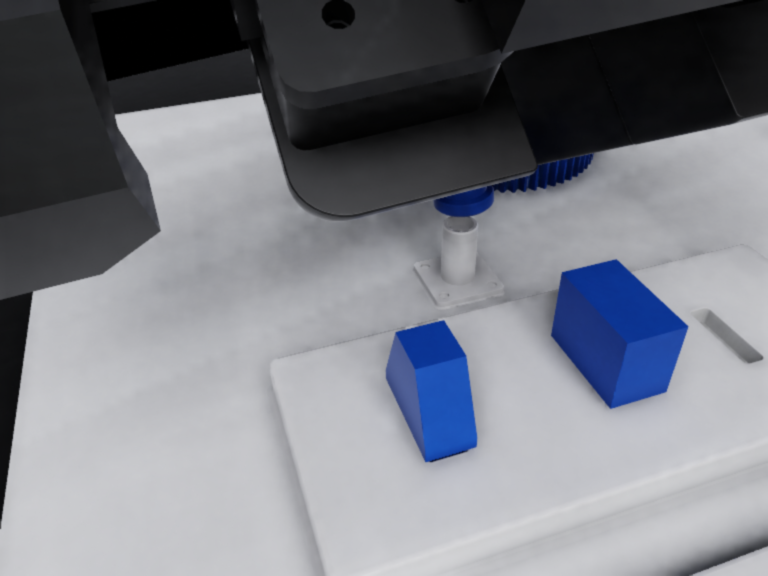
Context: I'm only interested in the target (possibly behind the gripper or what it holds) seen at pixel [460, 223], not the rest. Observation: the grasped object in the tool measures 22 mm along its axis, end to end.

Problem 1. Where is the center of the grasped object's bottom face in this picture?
(463, 202)
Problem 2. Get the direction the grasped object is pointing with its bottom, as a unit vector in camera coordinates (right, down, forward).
[0.12, 0.79, 0.60]
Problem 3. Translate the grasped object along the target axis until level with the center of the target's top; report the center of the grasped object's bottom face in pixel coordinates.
(463, 212)
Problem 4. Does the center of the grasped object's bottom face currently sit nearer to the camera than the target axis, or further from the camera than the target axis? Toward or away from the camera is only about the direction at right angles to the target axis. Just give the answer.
further
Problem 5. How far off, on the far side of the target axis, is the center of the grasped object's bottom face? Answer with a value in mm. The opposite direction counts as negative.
+5
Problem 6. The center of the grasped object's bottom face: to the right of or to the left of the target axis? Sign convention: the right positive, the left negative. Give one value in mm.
0
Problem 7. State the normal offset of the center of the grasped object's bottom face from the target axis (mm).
5 mm
